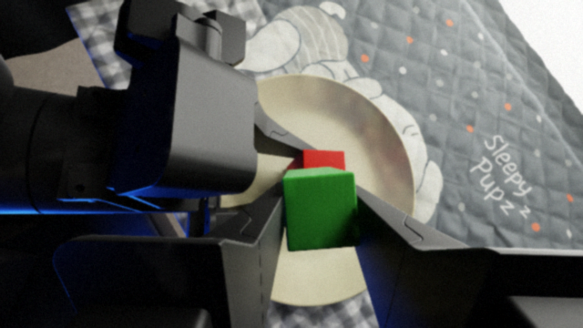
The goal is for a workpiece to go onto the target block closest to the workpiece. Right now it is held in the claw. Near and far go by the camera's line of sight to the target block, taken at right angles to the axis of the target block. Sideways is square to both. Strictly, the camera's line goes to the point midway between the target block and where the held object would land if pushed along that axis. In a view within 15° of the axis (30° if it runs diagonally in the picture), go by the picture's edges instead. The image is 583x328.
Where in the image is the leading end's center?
[310, 189]
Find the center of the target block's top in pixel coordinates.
[325, 171]
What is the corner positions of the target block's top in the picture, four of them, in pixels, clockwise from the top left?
[302, 148], [345, 150], [348, 194], [303, 194]
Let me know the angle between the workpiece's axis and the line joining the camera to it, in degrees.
8
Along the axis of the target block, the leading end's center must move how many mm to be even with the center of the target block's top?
6.1 mm
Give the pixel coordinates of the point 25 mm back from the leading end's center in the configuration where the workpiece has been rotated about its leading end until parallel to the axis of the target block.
[322, 184]
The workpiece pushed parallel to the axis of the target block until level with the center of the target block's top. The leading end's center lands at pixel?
[307, 190]
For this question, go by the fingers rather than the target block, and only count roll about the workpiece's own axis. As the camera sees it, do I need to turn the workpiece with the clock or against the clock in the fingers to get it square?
with
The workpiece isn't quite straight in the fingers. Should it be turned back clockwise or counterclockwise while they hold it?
It should be turned back clockwise, 6 degrees.
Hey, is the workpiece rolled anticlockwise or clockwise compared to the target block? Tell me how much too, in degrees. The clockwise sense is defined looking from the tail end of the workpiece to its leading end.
5° anticlockwise
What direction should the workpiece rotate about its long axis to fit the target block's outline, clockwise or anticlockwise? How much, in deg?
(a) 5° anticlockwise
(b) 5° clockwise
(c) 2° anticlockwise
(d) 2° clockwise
b
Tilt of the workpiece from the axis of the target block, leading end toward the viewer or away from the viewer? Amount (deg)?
17° away
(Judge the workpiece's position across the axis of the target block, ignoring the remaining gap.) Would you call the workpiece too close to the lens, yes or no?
Yes
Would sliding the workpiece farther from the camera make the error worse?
No
